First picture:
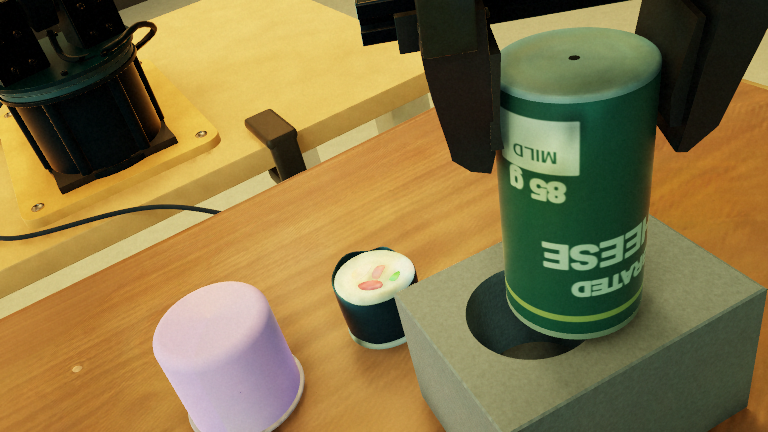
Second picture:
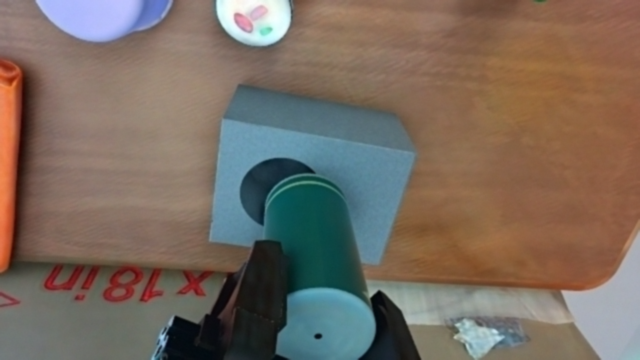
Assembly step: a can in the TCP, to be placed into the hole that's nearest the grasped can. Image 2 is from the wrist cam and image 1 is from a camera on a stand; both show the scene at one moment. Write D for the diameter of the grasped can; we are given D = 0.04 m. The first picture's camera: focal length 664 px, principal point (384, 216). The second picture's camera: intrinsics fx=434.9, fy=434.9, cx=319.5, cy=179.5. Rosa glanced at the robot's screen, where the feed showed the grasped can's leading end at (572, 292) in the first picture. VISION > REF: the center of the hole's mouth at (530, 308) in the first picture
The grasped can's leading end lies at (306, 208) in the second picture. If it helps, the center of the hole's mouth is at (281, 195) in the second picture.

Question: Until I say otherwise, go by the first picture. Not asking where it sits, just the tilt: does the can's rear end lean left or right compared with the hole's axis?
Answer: right

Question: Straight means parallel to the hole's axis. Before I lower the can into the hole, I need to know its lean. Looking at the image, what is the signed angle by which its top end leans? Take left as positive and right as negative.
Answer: -3°

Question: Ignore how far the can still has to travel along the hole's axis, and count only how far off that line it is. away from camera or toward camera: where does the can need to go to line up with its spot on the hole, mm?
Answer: toward camera, 4 mm

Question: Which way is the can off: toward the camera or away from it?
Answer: Away from the camera, 4 mm.

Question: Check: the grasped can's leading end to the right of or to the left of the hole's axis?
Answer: right

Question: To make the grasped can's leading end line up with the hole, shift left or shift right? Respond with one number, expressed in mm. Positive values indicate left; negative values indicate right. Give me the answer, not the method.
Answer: 13
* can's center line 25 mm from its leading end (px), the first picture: (572, 228)
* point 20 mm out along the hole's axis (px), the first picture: (525, 260)
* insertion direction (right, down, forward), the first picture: [0.21, 0.79, 0.58]
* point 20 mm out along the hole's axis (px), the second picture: (279, 218)
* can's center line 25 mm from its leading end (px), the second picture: (309, 240)
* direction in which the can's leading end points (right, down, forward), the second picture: [-0.07, -0.49, 0.87]
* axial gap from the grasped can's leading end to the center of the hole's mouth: 2 mm
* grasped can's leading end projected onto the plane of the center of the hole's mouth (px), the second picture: (306, 206)
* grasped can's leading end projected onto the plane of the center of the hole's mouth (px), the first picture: (572, 297)

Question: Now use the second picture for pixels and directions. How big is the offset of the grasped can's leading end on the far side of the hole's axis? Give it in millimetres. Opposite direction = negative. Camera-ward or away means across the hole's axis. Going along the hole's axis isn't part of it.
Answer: 6
